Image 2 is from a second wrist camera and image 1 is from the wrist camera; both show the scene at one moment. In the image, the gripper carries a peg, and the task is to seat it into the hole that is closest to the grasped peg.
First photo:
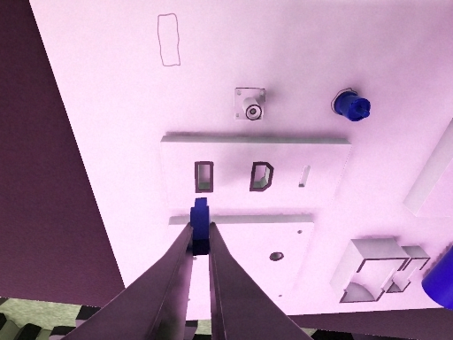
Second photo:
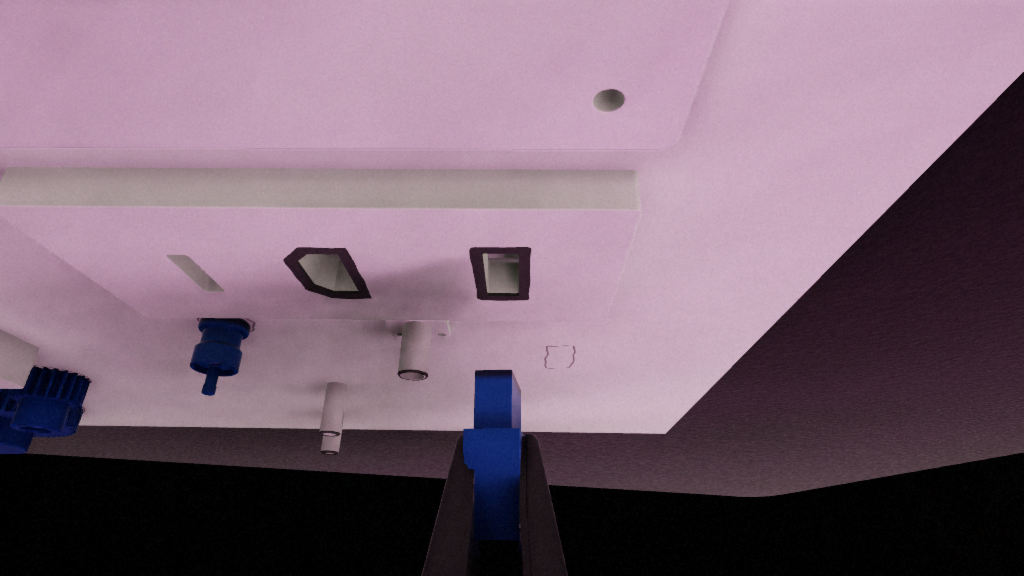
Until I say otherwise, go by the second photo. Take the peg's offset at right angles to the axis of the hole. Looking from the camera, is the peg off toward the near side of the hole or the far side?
Near side

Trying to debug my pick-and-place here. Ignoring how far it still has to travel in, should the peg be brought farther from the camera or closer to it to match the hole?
Farther

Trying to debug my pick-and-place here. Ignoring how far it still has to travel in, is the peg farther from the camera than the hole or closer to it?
Closer

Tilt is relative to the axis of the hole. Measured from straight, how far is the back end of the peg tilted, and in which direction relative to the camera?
5.4°, away from the camera

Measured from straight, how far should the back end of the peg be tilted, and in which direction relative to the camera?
5.4°, toward the camera

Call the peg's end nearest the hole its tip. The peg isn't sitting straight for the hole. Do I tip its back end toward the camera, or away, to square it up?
Toward
